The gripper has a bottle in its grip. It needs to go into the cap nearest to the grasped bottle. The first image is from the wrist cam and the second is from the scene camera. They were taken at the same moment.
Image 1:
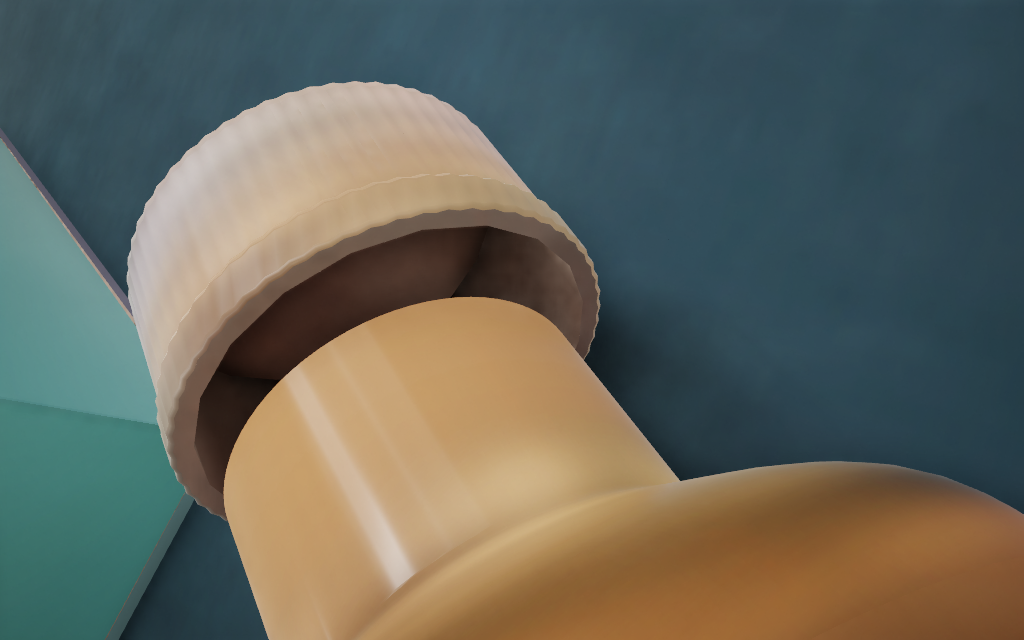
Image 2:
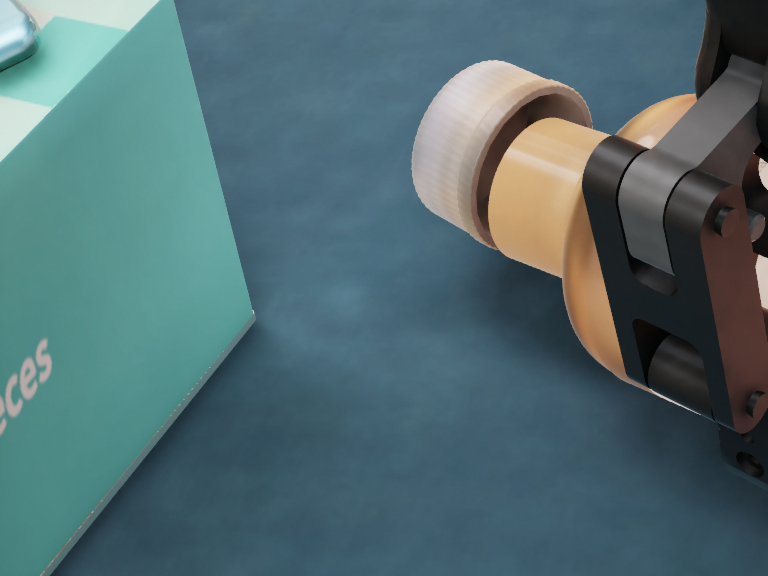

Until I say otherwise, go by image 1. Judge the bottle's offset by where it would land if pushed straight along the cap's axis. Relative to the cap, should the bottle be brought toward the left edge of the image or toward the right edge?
It should be brought toward the right edge.
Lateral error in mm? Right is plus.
-2 mm
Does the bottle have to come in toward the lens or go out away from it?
in
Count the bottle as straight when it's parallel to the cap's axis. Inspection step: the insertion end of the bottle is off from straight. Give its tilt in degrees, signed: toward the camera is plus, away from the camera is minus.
-6°
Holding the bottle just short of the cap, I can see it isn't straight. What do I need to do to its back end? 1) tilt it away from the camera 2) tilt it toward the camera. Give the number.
1
